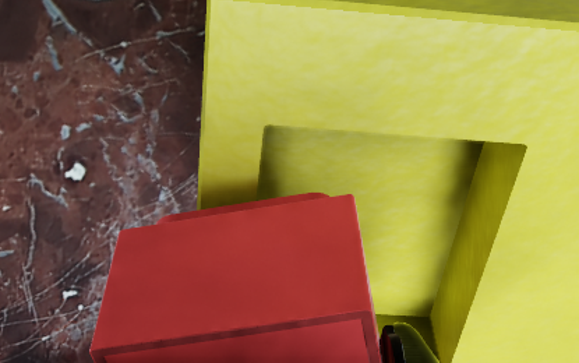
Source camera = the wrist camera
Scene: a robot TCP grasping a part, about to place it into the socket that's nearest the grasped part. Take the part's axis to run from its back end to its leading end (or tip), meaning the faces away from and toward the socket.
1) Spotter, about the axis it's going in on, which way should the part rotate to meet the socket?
Clockwise
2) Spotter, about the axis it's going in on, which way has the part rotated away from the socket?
Counterclockwise
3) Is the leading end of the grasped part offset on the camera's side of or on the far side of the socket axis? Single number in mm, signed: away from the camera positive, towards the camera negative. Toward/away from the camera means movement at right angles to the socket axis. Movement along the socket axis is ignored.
3.3
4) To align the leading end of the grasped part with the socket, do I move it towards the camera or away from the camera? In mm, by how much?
3.3 mm towards
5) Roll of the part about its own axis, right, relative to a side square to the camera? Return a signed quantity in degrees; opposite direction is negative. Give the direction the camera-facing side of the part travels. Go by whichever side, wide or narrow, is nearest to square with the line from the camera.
-11
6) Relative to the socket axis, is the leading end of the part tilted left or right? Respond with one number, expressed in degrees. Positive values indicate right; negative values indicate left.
0
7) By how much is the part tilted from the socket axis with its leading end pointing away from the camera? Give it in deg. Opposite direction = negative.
-1
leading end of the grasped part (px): (269, 302)
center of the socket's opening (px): (366, 271)
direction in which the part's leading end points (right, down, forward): [-0.03, -0.54, 0.84]
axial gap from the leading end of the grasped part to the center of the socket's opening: 2.0 mm
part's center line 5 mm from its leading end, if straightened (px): (269, 328)
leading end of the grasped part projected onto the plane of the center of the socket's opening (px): (269, 291)
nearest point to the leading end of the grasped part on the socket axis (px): (368, 281)
